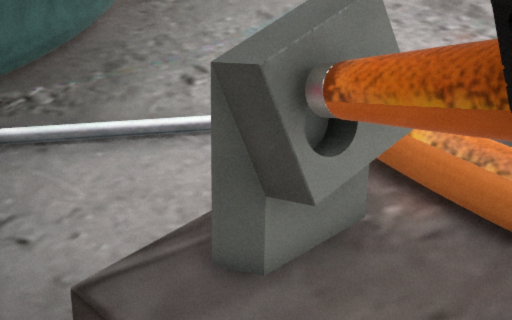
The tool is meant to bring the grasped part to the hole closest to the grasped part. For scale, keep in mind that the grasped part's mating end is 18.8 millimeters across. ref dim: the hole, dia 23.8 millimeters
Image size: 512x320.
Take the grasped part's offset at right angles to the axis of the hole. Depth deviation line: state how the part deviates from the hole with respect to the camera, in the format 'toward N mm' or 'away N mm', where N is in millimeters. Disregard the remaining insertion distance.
toward 9.3 mm
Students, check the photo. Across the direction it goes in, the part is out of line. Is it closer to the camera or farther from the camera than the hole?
Closer
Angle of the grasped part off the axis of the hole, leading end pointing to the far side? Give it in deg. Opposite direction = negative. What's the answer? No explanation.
+4
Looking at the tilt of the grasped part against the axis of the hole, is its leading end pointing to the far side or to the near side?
Far side
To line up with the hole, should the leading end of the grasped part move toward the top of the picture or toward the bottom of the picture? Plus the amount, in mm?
Down, 9.7 mm
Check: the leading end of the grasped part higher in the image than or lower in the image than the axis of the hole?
Higher
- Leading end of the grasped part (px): (323, 90)
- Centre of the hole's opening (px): (331, 120)
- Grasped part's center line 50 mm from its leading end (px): (433, 89)
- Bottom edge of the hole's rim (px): (328, 157)
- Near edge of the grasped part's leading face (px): (302, 88)
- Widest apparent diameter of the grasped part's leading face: 54 px
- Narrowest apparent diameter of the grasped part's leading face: 42 px
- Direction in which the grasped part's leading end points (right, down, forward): [-0.56, -0.05, 0.83]
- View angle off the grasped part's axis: 38 degrees
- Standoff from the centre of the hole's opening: 5.4 mm
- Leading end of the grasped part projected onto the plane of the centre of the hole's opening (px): (312, 89)
